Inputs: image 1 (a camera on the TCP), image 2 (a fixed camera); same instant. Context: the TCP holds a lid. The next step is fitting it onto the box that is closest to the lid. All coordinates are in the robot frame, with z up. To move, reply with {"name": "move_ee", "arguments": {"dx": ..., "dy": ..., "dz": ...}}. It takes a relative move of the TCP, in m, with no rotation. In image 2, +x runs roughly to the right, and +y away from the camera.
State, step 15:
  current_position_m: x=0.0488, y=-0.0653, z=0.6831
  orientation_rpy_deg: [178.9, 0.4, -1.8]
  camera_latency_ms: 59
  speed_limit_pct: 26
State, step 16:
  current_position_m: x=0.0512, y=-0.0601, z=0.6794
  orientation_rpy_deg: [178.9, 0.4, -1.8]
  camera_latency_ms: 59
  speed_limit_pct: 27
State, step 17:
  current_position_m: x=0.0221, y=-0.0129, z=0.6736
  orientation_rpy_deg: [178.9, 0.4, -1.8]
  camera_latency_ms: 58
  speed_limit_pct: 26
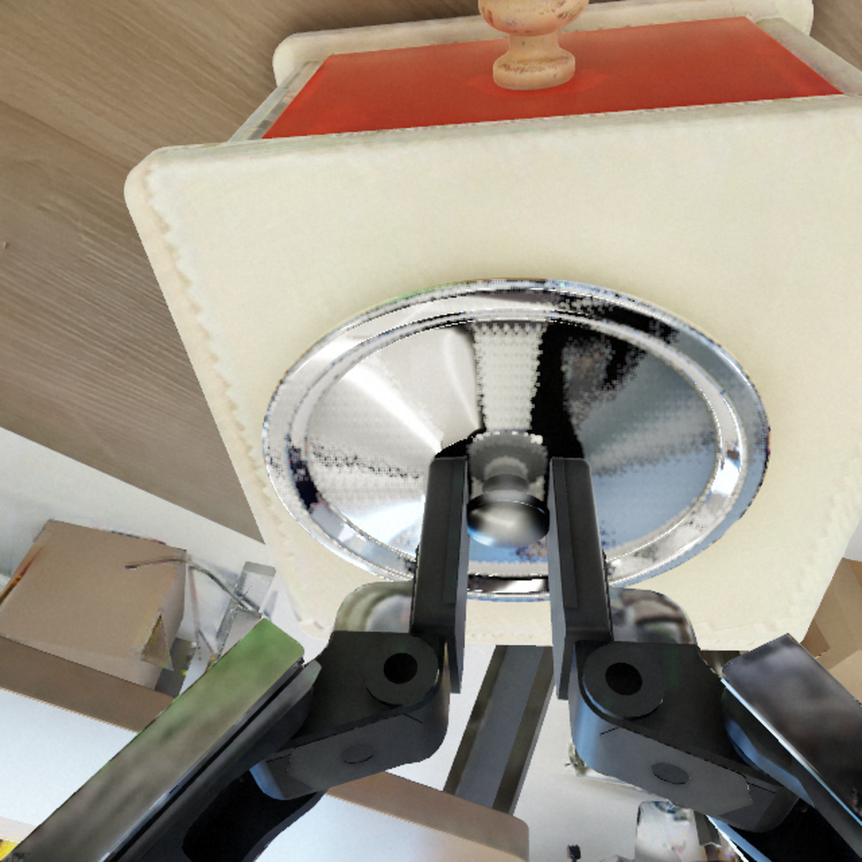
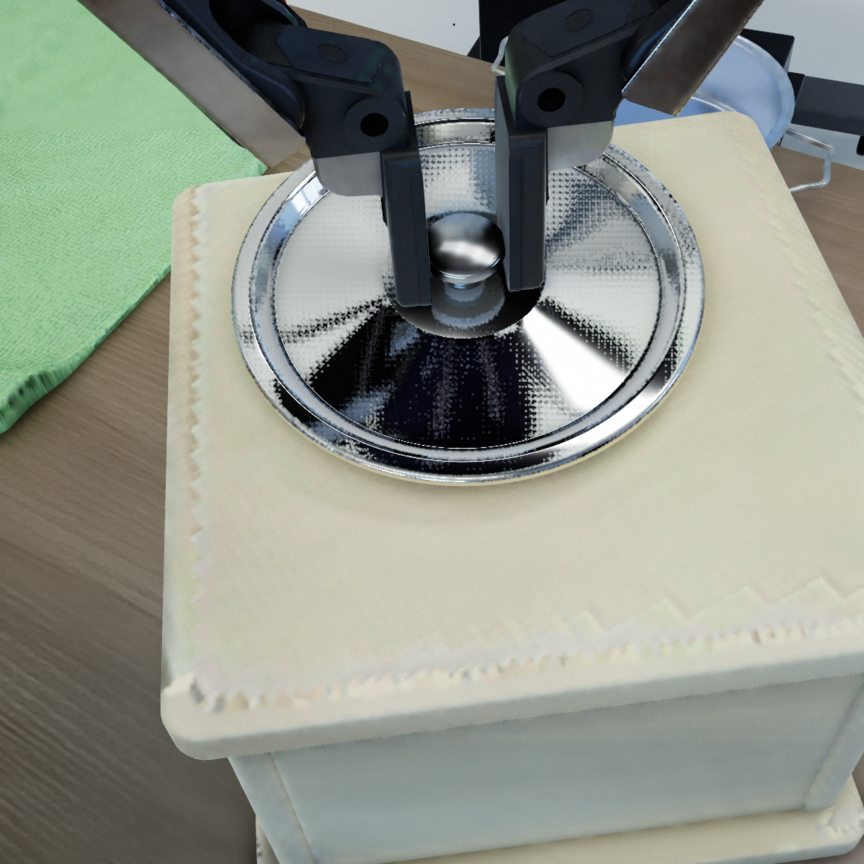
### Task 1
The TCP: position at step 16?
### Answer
x=0.0512, y=-0.0601, z=0.6794
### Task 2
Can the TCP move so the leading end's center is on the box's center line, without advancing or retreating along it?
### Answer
{"name": "move_ee", "arguments": {"dx": 0.0073, "dy": -0.0128, "dz": 0.0000}}
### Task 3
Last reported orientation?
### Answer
[178.9, 0.4, -1.8]
